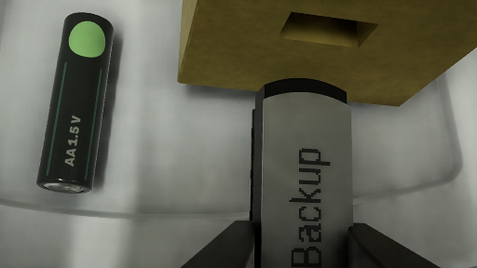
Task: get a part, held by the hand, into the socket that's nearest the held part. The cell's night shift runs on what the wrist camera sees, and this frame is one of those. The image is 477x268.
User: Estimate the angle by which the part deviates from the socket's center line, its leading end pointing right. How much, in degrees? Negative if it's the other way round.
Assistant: 2
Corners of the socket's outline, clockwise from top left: (291, 11), (379, 24), (358, 48), (276, 37)
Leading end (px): (300, 83)

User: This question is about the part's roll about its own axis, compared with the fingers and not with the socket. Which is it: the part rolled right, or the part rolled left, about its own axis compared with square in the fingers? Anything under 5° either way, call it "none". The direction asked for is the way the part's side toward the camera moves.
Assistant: Right
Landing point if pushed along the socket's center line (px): (299, 32)
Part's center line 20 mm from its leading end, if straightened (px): (302, 173)
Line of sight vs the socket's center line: 59°

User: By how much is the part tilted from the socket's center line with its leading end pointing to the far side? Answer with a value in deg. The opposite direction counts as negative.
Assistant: -8
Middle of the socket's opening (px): (326, 30)
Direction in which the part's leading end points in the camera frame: [0.03, -0.98, 0.20]

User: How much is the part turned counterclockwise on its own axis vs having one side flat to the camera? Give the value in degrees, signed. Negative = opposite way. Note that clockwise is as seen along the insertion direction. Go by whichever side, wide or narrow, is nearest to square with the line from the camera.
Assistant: -20
